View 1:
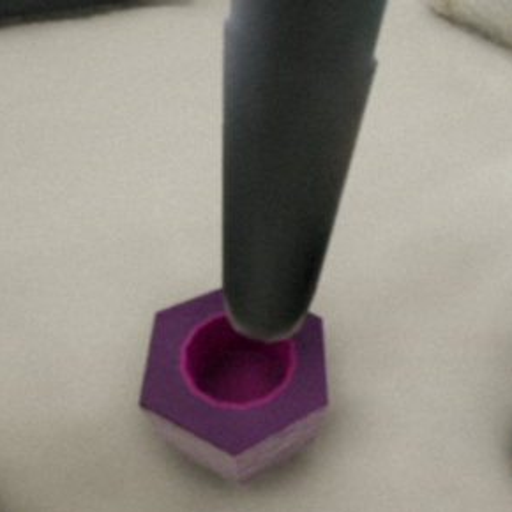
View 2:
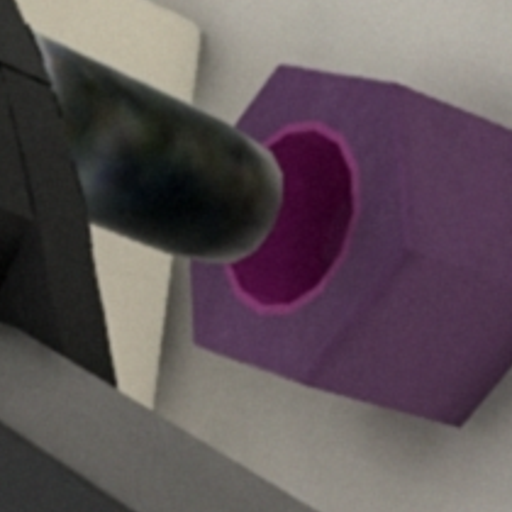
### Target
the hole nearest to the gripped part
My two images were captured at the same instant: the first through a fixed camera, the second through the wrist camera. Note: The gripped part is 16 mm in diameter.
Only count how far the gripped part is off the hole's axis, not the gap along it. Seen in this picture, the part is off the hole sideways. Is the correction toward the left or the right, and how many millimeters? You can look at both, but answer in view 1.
Toward the left, 5 mm
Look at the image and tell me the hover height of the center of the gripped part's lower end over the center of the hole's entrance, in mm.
12 mm
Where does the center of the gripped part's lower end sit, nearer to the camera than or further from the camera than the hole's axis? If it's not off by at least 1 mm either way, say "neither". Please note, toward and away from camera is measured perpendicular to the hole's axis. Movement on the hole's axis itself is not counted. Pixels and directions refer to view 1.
Further
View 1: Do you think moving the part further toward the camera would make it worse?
No
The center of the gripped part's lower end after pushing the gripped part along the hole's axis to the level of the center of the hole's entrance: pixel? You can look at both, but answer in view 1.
(264, 347)
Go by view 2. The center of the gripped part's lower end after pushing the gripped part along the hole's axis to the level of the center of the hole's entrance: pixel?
(316, 231)
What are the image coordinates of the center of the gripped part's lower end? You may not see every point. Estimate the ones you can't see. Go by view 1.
(265, 314)
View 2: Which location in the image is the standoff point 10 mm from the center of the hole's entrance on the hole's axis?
(225, 195)
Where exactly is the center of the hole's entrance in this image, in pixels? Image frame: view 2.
(288, 217)
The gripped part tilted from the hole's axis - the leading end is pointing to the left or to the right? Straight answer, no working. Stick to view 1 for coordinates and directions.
Left
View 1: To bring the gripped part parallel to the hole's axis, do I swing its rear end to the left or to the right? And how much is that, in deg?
Left, 5°
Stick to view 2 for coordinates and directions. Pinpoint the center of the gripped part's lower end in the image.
(239, 205)
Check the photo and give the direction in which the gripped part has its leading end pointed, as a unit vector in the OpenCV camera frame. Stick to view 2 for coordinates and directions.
[0.67, 0.30, 0.68]
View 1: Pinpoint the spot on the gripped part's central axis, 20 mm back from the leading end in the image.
(277, 224)
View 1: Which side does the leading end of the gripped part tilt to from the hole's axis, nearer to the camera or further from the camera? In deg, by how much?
Nearer, 6°
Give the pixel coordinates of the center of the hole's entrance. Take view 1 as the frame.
(239, 355)
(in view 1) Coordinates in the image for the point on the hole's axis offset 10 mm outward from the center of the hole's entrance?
(237, 329)
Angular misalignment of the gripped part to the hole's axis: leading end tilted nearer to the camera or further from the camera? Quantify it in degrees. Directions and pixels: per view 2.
Further, 7°
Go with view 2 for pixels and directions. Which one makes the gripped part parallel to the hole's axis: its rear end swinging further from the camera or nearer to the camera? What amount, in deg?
Further, 7°
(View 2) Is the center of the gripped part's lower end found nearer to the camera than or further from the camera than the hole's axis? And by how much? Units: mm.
Nearer, 5 mm
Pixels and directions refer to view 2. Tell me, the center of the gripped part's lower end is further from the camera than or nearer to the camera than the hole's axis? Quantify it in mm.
Nearer, 5 mm
